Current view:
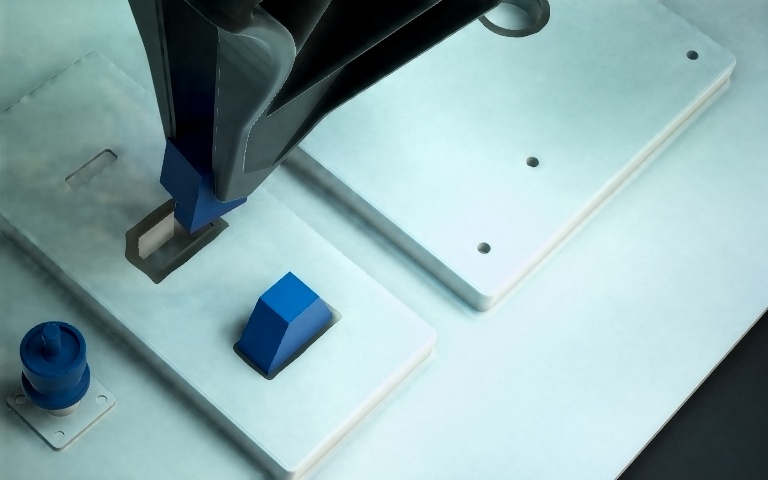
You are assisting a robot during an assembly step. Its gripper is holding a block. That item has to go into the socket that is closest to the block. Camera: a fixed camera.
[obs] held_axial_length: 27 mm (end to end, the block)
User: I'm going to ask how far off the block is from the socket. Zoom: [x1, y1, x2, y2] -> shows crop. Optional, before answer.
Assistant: [100, 100, 360, 360]
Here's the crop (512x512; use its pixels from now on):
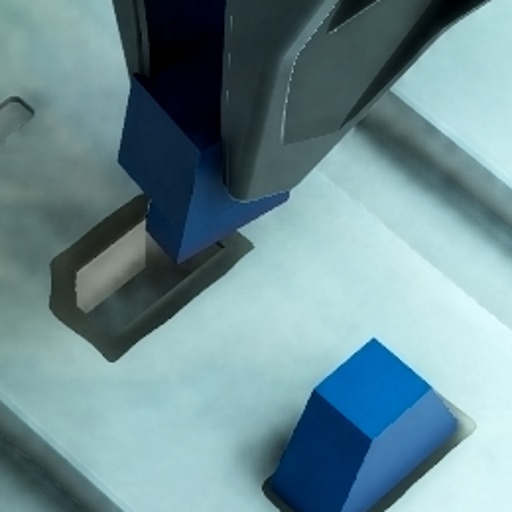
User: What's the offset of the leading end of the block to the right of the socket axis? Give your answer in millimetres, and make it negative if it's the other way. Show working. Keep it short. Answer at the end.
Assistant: Bottom at (212, 208), socket at (140, 266)
Gap along the axis ≈ 11.9 mm
Pushed straight in, it lands at (209, 265)
Its miss has a component of 69.3 px right
Scale that way ≈ 8.45 px/mm
Offset = 69.3 / 8.45 = 8.2 mm
So: 8.2
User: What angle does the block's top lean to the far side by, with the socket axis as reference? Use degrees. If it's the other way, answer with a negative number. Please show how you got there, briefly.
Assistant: Bottom at (212, 208)
10 mm back along its center line: (222, 159)
If it were straight, that would be at (214, 158)
The difference has a component of 0.4 px to the near side
At about 7.17 px/mm, that's 0.4 / 7.17 = 0.1 mm
Its top leans asin(0.1 / 10) = 1° that way, so its bottom points to the far side
So: -1
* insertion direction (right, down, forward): [-0.12, 0.55, 0.83]
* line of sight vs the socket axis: 34°
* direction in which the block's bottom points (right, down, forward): [-0.22, 0.54, 0.81]
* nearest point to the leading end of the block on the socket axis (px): (140, 209)
